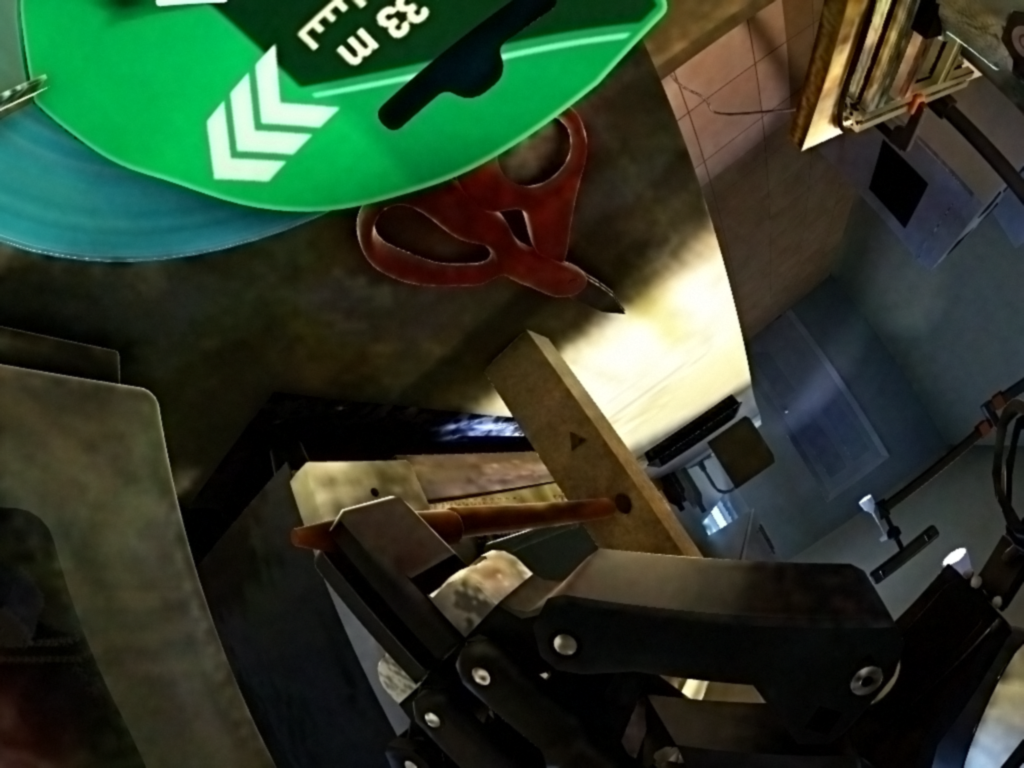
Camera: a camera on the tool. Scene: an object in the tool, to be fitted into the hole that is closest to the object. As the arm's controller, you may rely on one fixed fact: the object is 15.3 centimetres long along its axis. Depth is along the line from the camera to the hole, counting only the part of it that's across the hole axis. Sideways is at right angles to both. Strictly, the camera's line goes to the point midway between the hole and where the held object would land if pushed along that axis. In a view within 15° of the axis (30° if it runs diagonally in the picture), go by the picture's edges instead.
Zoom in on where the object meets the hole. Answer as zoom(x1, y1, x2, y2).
zoom(560, 460, 660, 560)
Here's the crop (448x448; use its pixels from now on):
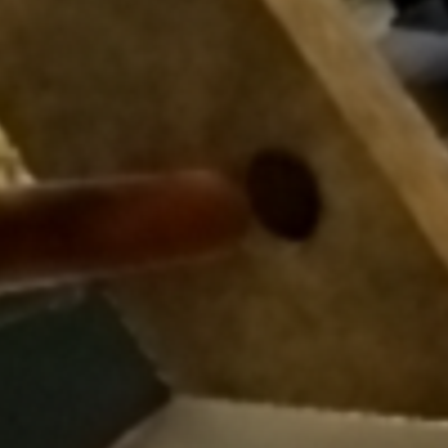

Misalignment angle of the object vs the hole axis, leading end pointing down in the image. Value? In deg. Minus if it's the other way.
6

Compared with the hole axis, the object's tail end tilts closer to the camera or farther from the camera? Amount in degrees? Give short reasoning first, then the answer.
If it were straight, the object would be seen about 21° from end-on
It's seen about 25° from end-on
Its tail end leans 25 - 21 = 4° farther from the camera, so its leading end points closer to the camera
Answer: Farther, 4°

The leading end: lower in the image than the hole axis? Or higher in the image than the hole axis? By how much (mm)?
Higher, 0.7 mm

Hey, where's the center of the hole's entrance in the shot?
(267, 200)

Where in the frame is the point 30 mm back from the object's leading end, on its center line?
(78, 233)

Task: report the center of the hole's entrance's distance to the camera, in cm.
23.4 cm

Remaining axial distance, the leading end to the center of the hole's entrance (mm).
12.2 mm

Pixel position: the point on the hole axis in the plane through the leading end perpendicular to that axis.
(231, 216)

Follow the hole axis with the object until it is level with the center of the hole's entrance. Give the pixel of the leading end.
(254, 199)

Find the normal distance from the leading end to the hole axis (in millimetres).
1.5 mm

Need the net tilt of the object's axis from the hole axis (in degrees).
7°
